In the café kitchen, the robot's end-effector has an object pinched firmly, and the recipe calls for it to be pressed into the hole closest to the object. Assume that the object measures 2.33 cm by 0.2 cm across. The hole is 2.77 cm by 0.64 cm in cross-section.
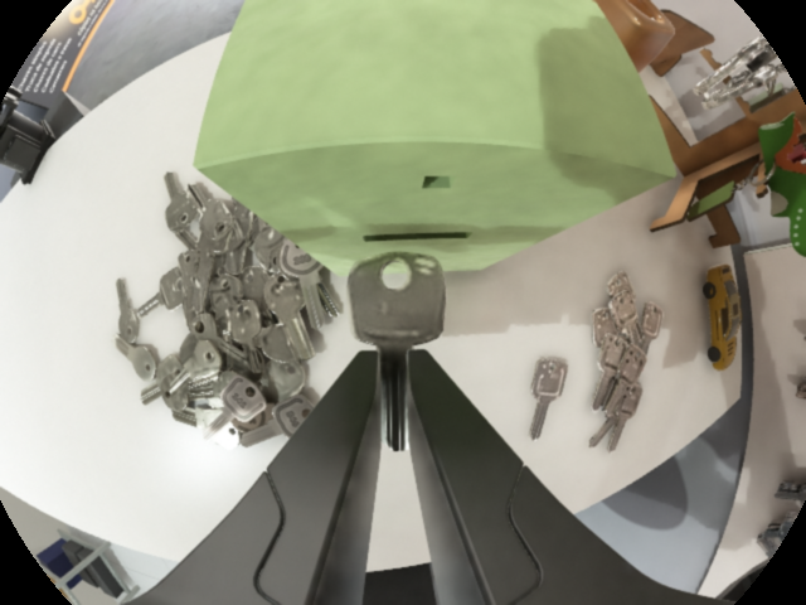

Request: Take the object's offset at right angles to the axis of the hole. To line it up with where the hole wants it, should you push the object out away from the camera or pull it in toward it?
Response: Push out
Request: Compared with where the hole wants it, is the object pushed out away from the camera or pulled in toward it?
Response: Pulled in
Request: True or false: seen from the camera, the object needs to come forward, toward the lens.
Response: False
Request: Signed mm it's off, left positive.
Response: 5.9 mm
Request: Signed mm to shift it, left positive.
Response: -5.9 mm
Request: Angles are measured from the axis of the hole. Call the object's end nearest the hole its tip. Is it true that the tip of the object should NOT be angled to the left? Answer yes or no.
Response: no
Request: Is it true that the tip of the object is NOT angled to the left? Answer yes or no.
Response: yes
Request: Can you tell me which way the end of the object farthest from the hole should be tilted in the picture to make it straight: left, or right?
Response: Right
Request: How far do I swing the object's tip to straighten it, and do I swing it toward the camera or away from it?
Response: 2°, toward the camera
